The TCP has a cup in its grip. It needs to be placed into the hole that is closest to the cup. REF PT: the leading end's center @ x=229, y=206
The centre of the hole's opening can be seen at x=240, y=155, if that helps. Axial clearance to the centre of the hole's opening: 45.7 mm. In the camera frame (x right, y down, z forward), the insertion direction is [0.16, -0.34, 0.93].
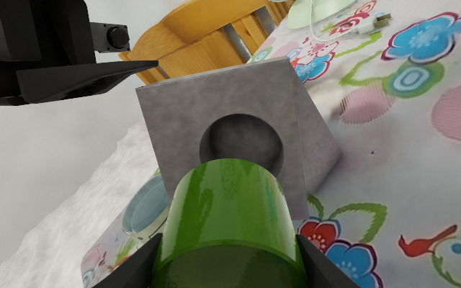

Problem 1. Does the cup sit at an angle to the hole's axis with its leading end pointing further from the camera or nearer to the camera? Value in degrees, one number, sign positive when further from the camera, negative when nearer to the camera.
-4.2
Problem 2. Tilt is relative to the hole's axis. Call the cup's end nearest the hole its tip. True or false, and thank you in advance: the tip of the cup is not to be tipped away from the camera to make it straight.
False
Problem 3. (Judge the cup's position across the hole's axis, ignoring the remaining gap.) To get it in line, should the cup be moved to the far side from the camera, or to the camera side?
To the camera side, 7 mm.
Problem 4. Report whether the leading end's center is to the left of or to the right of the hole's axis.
right
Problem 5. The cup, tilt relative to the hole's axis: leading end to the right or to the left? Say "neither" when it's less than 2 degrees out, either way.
left
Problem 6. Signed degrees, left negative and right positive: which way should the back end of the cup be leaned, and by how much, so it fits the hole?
-10.4°
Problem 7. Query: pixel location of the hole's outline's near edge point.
x=252, y=115
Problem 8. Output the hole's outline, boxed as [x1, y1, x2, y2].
[199, 113, 283, 192]
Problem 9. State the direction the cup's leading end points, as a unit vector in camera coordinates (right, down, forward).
[0.00, -0.45, 0.89]
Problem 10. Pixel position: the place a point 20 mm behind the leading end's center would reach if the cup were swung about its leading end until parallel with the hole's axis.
x=221, y=234
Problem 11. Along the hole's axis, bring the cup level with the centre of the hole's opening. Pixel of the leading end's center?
x=241, y=166
